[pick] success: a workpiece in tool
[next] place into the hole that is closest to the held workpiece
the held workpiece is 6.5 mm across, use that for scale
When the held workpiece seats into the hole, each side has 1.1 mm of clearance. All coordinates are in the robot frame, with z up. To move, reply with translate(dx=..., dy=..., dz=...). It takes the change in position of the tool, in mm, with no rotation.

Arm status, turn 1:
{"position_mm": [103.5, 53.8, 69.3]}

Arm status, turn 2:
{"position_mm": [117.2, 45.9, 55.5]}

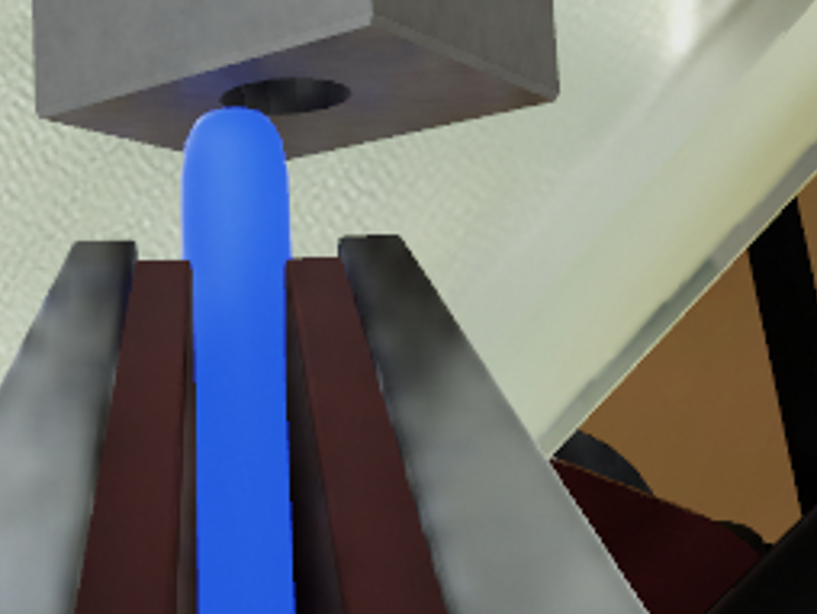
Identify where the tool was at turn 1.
[103.5, 53.8, 69.3]
